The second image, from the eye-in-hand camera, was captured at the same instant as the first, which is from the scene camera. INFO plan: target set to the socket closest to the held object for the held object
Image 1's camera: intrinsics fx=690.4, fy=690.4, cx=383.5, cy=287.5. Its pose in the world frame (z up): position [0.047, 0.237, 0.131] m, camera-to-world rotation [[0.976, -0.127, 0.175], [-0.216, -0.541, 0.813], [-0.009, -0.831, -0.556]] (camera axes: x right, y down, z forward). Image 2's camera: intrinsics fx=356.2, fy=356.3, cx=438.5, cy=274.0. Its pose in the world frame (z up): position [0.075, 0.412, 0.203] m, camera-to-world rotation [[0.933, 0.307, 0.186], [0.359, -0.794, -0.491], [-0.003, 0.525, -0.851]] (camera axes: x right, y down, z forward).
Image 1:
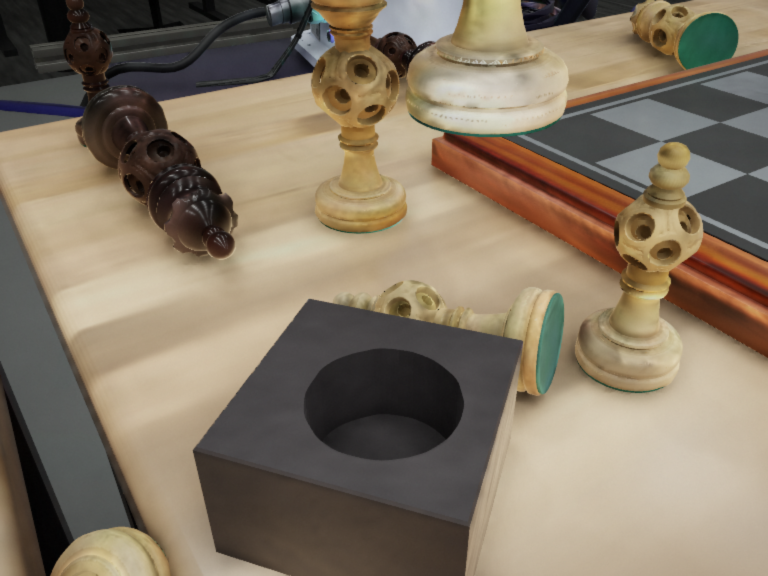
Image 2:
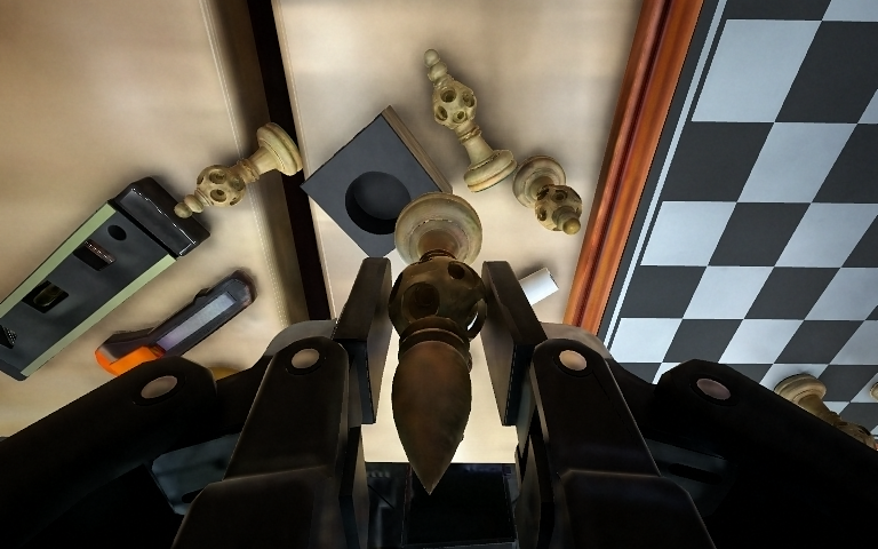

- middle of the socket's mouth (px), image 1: (383, 399)
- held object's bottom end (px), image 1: (483, 108)
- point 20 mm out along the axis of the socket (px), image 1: (382, 321)
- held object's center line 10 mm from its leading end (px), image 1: (487, 56)
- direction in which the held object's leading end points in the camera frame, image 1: [0.01, 0.83, 0.55]
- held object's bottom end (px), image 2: (438, 231)
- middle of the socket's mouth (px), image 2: (378, 204)
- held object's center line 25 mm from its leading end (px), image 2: (438, 267)
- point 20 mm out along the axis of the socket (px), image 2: (371, 220)
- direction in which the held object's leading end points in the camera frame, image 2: [0.00, -0.53, 0.85]
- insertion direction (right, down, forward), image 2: [0.00, -0.53, 0.85]
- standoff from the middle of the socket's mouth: 53.0 mm
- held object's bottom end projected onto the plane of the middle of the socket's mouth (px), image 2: (438, 185)
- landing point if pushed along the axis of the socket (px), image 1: (467, 326)

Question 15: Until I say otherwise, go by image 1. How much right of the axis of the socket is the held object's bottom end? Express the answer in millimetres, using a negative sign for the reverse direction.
18.0

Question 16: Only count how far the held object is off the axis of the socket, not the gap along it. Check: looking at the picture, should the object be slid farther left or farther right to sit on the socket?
Farther left

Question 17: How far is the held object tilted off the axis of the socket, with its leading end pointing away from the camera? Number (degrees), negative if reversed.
0

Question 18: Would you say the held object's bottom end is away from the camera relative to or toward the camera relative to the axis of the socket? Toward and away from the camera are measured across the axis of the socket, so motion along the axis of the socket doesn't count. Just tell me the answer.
away

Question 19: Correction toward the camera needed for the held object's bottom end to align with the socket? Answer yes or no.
yes
